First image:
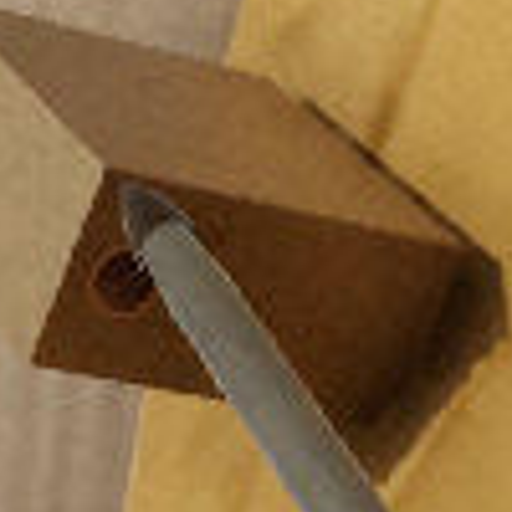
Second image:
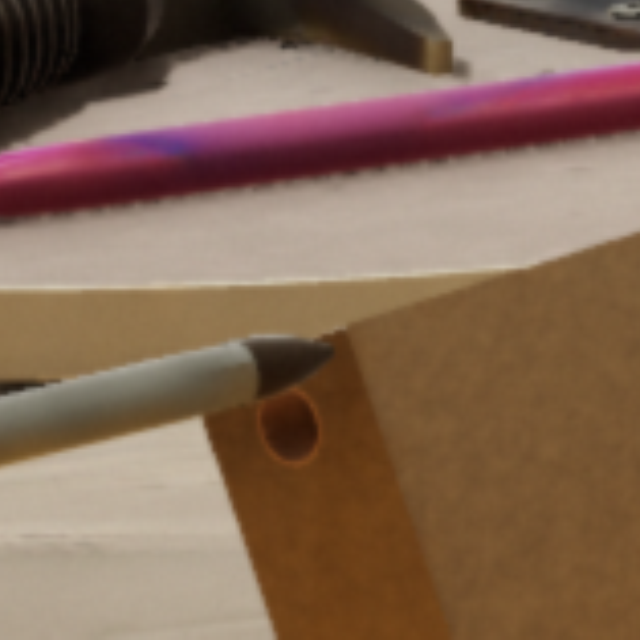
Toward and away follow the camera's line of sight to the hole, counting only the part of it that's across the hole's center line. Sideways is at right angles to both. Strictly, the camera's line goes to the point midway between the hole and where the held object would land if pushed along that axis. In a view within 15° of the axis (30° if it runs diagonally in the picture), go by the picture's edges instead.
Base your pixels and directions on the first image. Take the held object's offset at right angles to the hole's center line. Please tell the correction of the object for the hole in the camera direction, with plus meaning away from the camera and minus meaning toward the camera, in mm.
+7.8 mm
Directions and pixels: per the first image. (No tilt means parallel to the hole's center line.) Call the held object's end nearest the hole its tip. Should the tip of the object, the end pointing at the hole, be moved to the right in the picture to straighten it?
No
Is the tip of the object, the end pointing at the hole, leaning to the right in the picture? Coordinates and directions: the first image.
Yes
